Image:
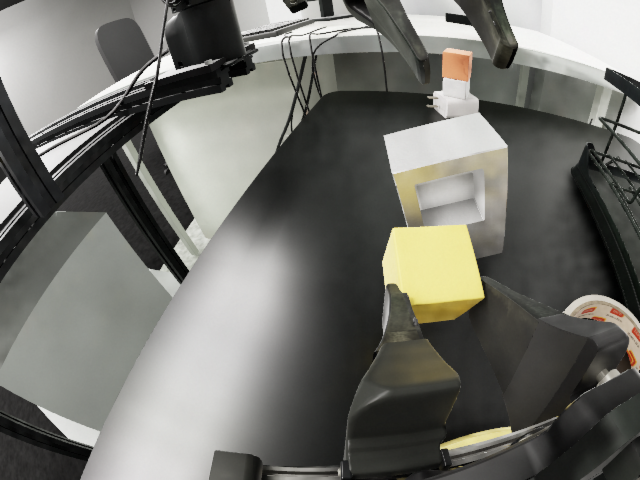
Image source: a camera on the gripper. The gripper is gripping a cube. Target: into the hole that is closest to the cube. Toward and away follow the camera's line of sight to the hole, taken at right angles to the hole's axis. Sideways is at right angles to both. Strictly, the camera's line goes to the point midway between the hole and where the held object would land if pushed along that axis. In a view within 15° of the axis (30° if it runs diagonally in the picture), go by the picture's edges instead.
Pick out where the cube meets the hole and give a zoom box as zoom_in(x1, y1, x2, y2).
zoom_in(270, 130, 570, 430)
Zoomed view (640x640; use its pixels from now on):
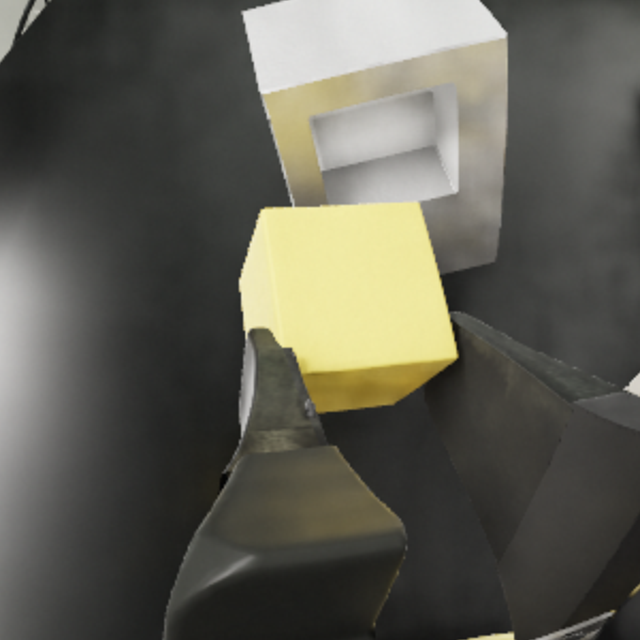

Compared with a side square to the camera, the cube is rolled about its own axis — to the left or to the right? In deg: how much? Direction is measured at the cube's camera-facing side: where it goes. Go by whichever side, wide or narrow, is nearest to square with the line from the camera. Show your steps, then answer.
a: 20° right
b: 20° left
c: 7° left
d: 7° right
Across its leading end, its midline runs from (248, 246) to (394, 239)
Square to the camera, that would run from (248, 258) to (398, 226)
So it's rolled about 20° to the right
Answer: a

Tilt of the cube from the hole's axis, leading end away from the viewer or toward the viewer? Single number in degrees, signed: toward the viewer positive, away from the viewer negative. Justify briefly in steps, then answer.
If it were straight, the cube would be seen about 49° from end-on
It's seen about 65° from end-on
Its tail end leans 65 - 49 = 16° away from the viewer, so its leading end points toward the viewer
Answer: 16

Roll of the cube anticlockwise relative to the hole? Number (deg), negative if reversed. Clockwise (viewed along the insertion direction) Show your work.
Across its leading end, its midline runs from (248, 246) to (394, 239)
Matched to the hole, that would run from (248, 258) to (398, 226)
So it's rolled about 20° clockwise
Answer: -20

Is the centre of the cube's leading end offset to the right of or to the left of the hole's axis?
left

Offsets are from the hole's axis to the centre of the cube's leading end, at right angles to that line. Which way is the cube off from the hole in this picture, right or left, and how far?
Left, 21.4 mm

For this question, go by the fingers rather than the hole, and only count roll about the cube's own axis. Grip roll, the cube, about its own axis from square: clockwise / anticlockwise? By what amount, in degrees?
1° anticlockwise
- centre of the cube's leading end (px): (323, 242)
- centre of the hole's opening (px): (390, 156)
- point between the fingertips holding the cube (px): (343, 353)
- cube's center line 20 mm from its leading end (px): (339, 327)
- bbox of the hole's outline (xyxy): [307, 81, 459, 221]
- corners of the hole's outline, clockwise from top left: (307, 115), (456, 81), (459, 192), (331, 221)
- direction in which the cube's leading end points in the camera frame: [-0.03, -0.88, 0.48]
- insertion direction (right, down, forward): [0.08, -0.73, 0.68]

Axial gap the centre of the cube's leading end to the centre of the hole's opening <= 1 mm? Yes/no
no
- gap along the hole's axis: 25.6 mm
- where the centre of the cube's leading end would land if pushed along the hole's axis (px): (306, 167)
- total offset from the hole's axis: 22.0 mm
